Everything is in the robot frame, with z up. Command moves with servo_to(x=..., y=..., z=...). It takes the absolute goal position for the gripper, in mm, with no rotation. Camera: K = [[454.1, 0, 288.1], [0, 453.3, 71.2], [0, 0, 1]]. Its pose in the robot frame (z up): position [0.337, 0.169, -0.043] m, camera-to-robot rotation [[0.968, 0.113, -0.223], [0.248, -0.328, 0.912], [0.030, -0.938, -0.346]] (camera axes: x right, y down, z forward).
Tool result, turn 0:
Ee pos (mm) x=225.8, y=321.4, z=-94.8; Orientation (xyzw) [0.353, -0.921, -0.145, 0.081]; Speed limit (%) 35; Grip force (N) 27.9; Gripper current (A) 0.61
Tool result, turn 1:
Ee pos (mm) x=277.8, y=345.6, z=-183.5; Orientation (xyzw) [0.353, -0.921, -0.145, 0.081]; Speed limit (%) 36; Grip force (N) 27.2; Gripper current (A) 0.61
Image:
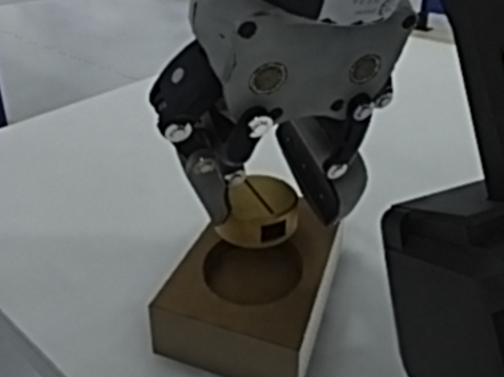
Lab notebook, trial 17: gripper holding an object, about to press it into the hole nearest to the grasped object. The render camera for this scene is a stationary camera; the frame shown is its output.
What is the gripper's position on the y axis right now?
345.6 mm

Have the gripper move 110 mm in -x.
servo_to(x=167.8, y=345.6, z=-183.5)

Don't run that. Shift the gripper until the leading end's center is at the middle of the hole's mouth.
servo_to(x=282.4, y=328.3, z=-192.2)

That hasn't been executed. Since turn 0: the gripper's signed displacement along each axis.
x=52.0, y=24.2, z=-88.7
